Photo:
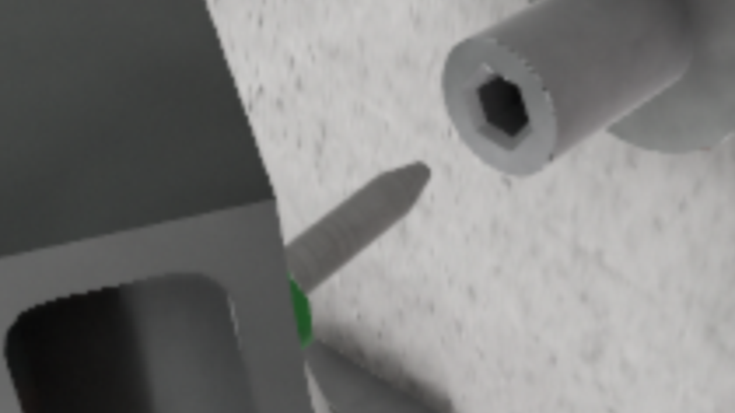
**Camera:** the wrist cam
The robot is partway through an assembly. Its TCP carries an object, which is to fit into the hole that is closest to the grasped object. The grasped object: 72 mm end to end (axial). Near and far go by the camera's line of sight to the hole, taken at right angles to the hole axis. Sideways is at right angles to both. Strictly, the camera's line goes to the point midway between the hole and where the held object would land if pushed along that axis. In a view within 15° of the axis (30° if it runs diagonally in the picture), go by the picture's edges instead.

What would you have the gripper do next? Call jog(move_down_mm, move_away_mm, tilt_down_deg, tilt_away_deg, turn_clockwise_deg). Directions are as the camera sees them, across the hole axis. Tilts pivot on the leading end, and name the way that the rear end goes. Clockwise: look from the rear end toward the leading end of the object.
jog(-2.2, -8.0, -5, 3, 0)
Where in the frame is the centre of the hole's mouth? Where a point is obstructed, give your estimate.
[496, 108]
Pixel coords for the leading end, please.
[424, 169]
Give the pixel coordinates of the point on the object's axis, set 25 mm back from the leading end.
[304, 263]
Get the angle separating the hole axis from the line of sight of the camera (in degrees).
50°
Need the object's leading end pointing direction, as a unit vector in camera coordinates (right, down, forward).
[0.63, -0.46, 0.62]
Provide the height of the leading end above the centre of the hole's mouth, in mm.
10.8 mm
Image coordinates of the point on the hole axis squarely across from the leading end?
[444, 139]
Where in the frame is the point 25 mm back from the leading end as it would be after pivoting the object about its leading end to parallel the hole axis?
[291, 250]
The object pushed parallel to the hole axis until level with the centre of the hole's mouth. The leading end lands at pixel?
[474, 139]
